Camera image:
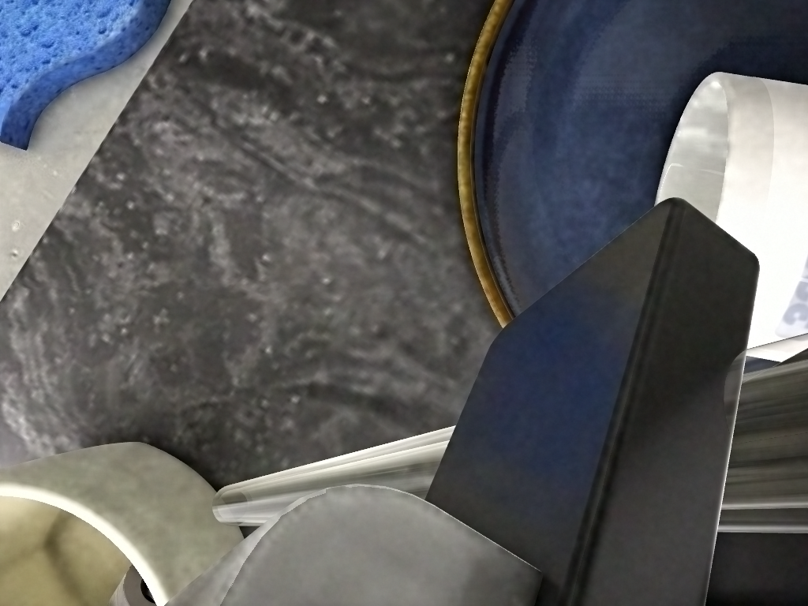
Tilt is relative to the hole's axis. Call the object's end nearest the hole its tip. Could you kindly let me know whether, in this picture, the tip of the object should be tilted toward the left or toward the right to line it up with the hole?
The tip should be tilted toward the left.
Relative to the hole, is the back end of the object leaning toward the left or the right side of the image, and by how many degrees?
Toward the left side, 3 degrees
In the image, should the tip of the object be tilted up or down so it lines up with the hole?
down
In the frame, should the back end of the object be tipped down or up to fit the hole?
up
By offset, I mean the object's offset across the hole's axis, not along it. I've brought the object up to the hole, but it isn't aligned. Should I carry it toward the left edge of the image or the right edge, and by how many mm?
The left edge, 4 mm
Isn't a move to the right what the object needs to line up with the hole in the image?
No
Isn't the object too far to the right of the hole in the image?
Yes
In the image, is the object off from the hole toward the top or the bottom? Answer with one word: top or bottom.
top
